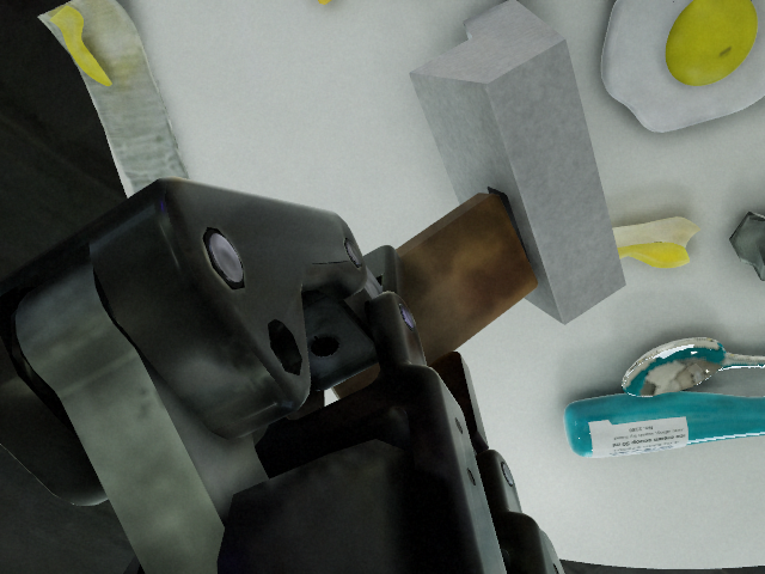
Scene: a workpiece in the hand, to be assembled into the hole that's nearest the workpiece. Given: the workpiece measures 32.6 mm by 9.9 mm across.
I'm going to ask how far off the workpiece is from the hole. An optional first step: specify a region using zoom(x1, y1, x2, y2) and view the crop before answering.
zoom(330, 120, 580, 370)
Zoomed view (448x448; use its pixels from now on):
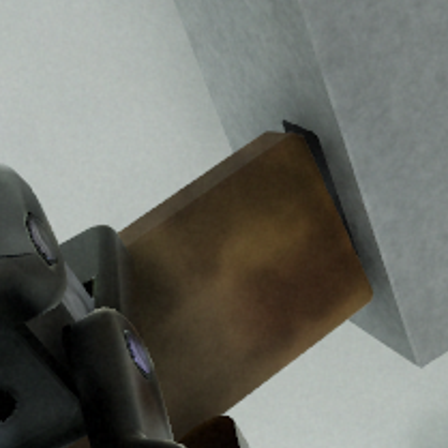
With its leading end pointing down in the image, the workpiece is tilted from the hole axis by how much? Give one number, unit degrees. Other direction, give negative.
-4
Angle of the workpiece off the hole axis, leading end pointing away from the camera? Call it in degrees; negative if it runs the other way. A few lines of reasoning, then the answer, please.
Leading end at (325, 213)
30 mm back along its center line: (183, 315)
If it were straight, that would be at (172, 307)
The difference has a component of 3.8 px towards the camera
At about 1.26 px/mm, that's 3.8 / 1.26 = 3.0 mm
Its tail end leans asin(3.0 / 30) = 6° that way, so its leading end points away from the camera
Answer: 6
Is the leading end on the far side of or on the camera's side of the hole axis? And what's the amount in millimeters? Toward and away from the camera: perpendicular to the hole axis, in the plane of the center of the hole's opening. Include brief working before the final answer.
Leading end at (325, 213), hole at (328, 211)
Gap along the axis ≈ 2.3 mm
Pushed straight in, it lands at (336, 206)
Its miss has a component of 9.9 px towards the camera
Scale that way ≈ 2.22 px/mm
Offset = 9.9 / 2.22 = 4.5 mm
Answer: camera's side, 4.5 mm
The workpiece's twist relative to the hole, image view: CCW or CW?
CCW
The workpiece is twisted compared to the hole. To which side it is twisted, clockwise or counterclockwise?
Counterclockwise
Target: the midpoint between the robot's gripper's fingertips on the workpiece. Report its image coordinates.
(125, 365)
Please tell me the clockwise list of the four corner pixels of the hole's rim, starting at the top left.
(280, 118), (317, 133), (374, 301), (337, 278)
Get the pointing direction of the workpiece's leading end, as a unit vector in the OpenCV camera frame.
[0.79, -0.56, 0.24]
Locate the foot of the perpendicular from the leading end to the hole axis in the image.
(317, 218)
